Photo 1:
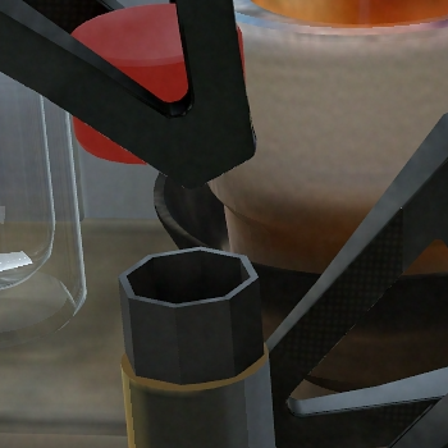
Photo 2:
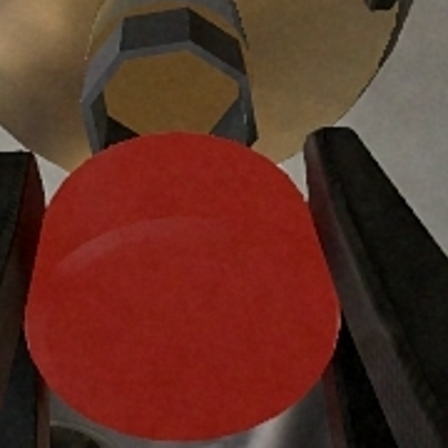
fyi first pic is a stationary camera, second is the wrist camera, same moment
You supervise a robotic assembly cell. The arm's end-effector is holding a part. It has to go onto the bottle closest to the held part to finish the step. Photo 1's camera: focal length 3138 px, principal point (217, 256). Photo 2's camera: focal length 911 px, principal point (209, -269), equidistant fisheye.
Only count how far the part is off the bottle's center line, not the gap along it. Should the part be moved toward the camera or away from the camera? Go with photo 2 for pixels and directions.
toward the camera
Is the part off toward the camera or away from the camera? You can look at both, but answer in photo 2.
away from the camera
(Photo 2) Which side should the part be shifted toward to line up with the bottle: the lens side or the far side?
the lens side
